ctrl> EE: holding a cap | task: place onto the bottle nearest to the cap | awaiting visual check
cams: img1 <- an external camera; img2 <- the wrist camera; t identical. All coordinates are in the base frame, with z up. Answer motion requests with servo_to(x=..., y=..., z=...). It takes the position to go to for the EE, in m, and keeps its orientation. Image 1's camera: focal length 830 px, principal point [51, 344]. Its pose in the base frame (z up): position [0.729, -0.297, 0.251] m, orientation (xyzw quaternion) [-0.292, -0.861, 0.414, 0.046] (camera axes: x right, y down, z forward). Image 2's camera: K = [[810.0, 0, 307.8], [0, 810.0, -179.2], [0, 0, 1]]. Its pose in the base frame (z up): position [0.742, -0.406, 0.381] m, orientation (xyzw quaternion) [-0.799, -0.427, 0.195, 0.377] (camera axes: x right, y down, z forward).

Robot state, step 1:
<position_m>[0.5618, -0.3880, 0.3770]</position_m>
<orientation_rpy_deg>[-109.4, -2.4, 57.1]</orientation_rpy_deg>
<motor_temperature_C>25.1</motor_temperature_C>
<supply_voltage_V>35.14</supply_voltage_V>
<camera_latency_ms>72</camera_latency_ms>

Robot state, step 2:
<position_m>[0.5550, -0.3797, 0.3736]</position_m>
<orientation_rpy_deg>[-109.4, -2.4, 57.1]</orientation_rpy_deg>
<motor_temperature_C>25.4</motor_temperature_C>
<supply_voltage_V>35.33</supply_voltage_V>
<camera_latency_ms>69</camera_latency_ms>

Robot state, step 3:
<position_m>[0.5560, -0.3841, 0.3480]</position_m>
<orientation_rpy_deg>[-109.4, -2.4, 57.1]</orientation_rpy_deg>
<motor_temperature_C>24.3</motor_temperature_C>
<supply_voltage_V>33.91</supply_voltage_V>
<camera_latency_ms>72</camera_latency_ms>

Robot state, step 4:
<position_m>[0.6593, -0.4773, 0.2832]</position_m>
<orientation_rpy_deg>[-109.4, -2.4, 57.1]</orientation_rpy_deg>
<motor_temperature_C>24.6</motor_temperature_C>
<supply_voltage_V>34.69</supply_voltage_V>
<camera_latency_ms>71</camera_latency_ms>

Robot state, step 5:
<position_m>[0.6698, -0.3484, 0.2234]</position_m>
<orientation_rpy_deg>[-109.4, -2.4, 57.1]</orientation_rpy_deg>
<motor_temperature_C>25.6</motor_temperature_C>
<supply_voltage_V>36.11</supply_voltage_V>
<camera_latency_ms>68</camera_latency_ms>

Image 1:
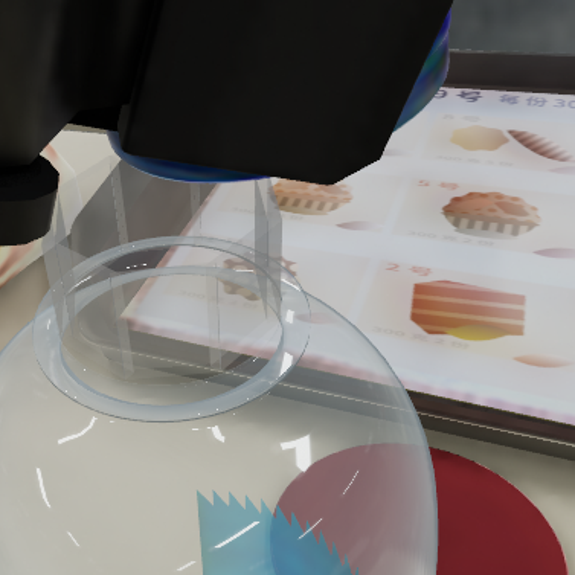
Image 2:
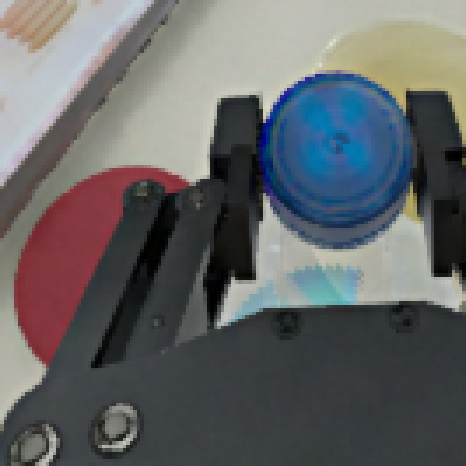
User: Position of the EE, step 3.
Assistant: [0.5560, -0.3841, 0.3480]

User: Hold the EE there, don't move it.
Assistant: servo_to(x=0.6698, y=-0.3484, z=0.2234)

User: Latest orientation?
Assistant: [-109.4, -2.4, 57.1]

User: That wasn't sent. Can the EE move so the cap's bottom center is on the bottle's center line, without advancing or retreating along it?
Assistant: servo_to(x=0.6792, y=-0.3549, z=0.2234)
